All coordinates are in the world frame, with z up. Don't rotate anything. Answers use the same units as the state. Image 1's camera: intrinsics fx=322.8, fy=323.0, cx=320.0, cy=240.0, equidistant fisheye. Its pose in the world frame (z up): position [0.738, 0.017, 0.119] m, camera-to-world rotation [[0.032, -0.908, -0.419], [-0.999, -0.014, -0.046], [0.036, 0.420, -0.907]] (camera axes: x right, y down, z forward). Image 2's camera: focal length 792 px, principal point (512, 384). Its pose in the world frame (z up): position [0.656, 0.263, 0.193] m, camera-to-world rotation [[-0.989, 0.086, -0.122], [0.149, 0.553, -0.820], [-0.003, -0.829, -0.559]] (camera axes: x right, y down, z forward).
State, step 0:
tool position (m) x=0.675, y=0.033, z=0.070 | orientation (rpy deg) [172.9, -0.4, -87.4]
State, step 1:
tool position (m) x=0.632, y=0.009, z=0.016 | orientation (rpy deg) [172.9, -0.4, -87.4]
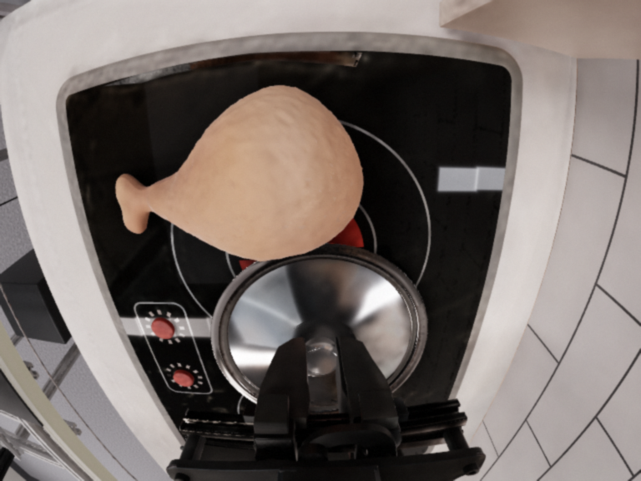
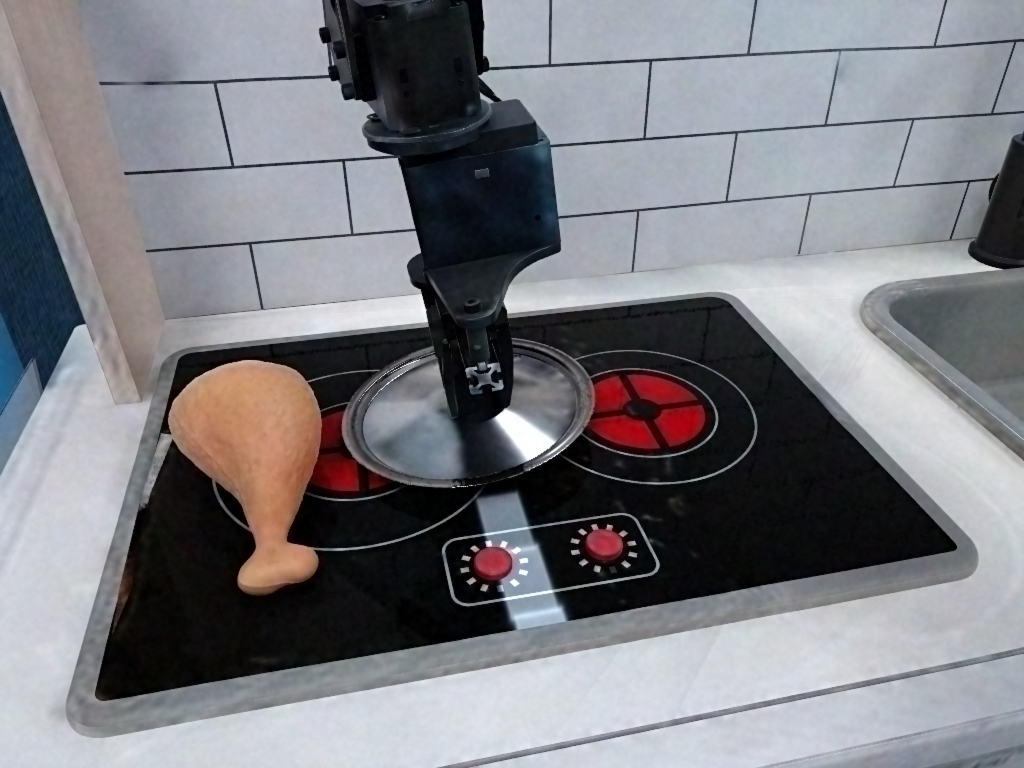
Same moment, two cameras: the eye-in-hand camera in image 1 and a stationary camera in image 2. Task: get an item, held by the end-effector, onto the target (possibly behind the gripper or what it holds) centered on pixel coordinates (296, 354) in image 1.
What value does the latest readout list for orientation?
[172.9, -0.4, -87.4]

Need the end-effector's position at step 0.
x=0.675, y=0.033, z=0.070

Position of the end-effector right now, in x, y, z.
x=0.632, y=0.009, z=0.016

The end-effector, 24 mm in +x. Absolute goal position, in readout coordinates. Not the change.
x=0.656, y=0.009, z=0.016

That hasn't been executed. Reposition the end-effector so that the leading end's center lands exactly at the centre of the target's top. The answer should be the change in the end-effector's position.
x=-0.013, y=0.011, z=-0.006
